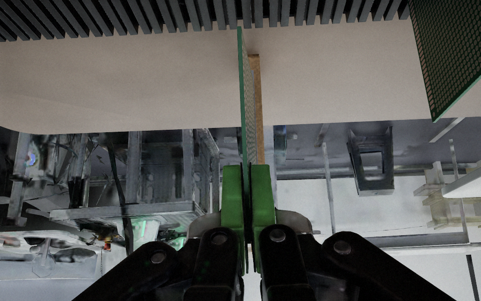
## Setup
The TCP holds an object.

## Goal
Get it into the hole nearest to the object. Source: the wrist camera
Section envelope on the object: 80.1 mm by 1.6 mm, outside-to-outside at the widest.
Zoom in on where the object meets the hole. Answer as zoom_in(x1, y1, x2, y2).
zoom_in(130, 20, 390, 280)
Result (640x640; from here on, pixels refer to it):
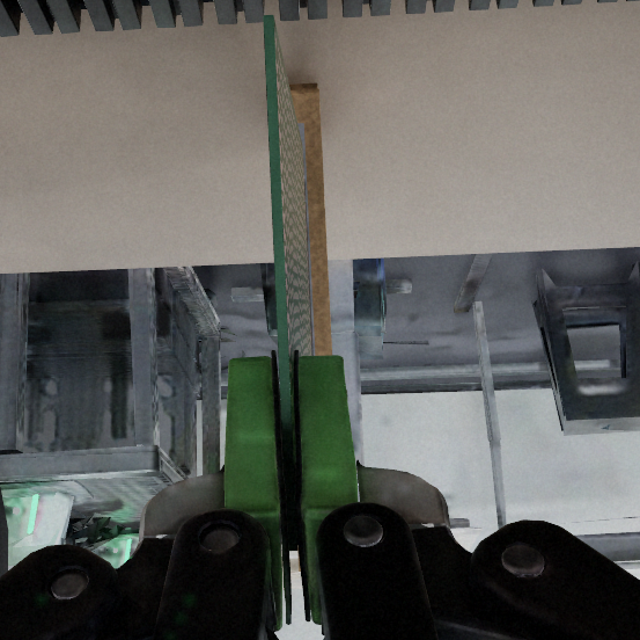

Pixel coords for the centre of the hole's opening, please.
[303, 306]

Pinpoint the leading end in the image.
[306, 292]

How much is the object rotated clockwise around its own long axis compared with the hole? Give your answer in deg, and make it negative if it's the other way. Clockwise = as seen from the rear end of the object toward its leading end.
0

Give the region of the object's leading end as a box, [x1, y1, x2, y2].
[296, 145, 315, 438]

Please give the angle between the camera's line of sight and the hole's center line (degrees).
3°

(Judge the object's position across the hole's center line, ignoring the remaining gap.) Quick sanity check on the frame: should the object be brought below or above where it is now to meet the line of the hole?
Below

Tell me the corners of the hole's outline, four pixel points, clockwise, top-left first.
[289, 159], [303, 158], [318, 455], [303, 456]

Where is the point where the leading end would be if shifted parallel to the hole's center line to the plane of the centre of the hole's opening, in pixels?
[306, 293]

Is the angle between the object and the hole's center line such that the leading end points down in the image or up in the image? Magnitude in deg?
up, 3°

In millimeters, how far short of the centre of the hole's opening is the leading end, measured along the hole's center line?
Can't tell exactly from nearly end-on: roughly 0 to 13 mm. A look from the side would help.
